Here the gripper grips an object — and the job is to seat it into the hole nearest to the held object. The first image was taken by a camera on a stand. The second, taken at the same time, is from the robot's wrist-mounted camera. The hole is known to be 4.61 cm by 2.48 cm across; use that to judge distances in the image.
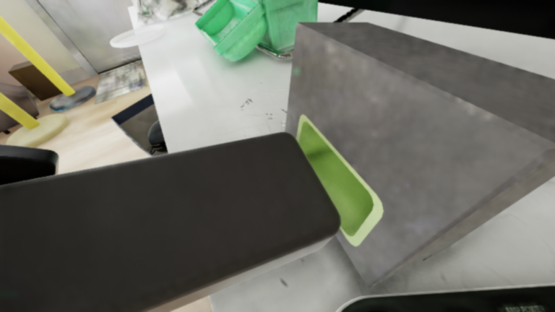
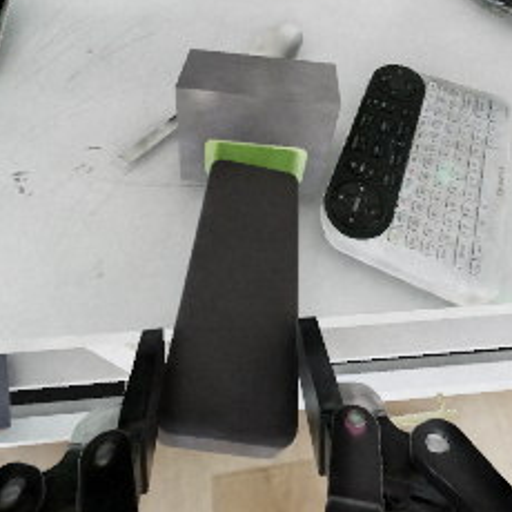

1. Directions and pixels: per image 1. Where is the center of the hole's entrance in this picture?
(325, 173)

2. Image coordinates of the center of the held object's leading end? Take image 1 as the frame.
(309, 184)

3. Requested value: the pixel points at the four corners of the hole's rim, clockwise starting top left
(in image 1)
(303, 117), (377, 202), (350, 240), (296, 158)

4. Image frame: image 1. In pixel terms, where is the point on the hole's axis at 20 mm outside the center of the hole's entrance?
(279, 186)

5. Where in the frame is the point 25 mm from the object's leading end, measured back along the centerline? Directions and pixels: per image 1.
(250, 201)

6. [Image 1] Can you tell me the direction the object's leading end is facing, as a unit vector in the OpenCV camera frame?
[0.93, -0.21, 0.30]

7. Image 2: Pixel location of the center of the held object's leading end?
(252, 177)

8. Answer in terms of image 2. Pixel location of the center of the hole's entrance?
(254, 162)

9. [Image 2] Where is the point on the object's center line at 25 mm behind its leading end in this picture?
(248, 218)

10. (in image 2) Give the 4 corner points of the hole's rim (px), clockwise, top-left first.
(211, 141), (301, 151), (295, 182), (211, 173)

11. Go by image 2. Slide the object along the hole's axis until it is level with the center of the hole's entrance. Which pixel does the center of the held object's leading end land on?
(253, 168)

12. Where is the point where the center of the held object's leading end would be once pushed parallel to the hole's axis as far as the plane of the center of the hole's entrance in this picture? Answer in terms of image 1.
(322, 180)

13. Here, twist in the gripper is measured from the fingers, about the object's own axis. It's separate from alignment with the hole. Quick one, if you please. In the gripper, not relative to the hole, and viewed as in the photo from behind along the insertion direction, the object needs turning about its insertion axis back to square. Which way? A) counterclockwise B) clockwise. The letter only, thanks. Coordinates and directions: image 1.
A

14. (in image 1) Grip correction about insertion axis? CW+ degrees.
-11°

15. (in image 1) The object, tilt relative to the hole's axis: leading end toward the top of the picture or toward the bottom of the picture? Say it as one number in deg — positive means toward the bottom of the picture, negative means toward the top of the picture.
0

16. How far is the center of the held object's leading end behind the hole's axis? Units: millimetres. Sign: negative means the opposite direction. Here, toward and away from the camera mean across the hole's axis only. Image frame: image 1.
+4.0

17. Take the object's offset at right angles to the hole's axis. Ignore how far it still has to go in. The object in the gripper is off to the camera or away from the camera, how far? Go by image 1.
Away from the camera, 4.0 mm.

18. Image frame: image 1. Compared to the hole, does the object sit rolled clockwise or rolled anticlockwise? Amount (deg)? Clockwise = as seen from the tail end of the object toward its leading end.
8 deg clockwise

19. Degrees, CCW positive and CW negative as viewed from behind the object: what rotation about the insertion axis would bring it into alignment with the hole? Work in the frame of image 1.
8°

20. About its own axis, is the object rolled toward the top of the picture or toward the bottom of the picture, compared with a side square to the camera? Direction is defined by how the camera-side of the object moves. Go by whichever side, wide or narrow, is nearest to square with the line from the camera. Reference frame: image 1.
Up
